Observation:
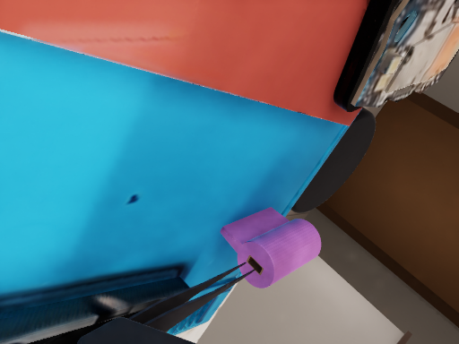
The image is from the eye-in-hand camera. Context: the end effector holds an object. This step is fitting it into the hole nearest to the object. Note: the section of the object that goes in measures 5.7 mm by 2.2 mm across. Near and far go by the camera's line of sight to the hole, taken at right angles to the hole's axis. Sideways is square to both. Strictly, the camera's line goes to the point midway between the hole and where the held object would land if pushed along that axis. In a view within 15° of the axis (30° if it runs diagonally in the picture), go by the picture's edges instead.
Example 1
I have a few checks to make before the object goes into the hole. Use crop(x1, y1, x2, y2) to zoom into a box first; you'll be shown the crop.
crop(200, 220, 300, 320)
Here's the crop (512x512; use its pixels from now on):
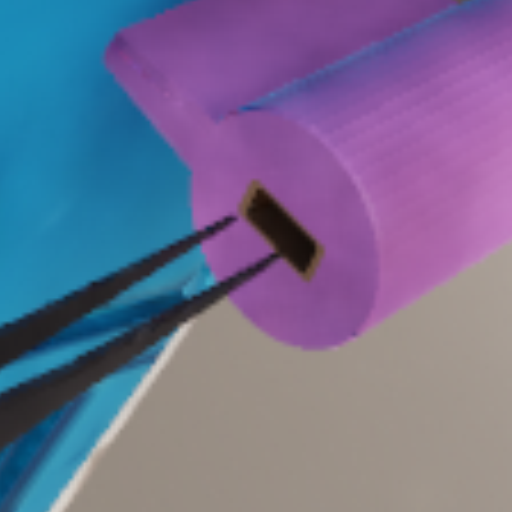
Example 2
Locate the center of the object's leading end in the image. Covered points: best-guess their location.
(256, 236)
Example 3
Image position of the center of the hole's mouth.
(281, 230)
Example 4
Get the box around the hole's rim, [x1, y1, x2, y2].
[244, 185, 318, 275]
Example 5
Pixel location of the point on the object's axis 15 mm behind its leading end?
(135, 307)
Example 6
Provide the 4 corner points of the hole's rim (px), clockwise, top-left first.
(258, 185), (318, 246), (303, 275), (244, 214)
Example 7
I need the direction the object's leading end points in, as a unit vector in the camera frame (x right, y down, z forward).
[0.62, -0.17, 0.76]
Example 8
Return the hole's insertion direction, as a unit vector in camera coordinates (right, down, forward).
[0.69, -0.19, 0.70]
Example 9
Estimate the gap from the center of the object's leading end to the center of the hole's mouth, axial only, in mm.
3.1
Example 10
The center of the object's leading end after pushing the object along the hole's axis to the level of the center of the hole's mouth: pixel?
(281, 222)
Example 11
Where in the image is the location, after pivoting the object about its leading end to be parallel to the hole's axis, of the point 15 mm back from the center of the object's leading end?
(122, 309)
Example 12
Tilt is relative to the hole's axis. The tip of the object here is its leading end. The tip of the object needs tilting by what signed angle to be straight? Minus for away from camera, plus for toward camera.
+5.5°
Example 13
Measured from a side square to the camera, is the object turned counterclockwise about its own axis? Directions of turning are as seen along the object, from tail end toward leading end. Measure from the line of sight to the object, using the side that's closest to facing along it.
yes
